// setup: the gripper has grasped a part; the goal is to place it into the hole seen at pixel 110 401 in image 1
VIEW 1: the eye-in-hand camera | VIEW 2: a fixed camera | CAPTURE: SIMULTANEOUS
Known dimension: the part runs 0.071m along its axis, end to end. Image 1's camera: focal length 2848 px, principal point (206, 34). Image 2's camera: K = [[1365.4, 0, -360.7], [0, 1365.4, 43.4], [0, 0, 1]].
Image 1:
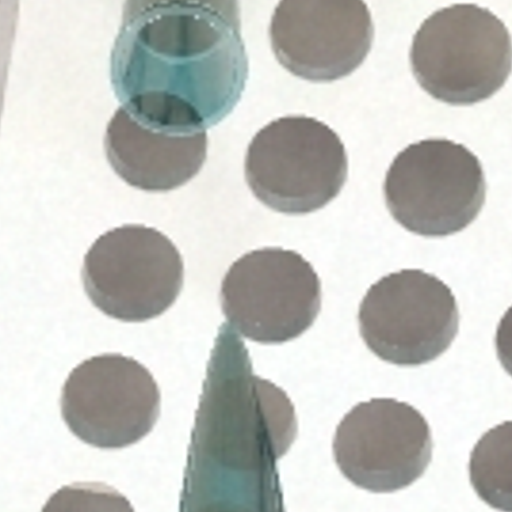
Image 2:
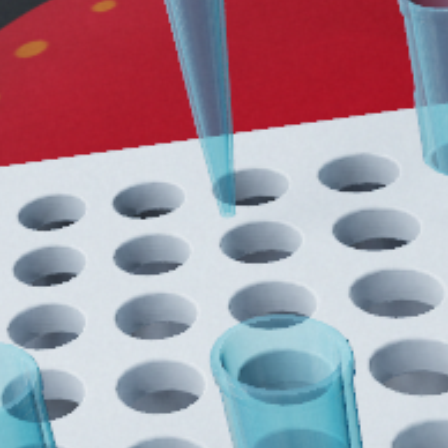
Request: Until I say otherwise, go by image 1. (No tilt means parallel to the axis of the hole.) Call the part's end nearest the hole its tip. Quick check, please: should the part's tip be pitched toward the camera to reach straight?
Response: Yes
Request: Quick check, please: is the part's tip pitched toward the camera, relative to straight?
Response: No
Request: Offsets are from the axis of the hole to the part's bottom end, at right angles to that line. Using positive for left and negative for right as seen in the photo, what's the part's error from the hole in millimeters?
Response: -9 mm
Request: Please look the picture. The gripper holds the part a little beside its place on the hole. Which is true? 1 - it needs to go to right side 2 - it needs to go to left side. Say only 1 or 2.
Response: 2
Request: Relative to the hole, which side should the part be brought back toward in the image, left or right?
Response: Left
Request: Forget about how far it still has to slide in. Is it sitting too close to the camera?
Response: Yes
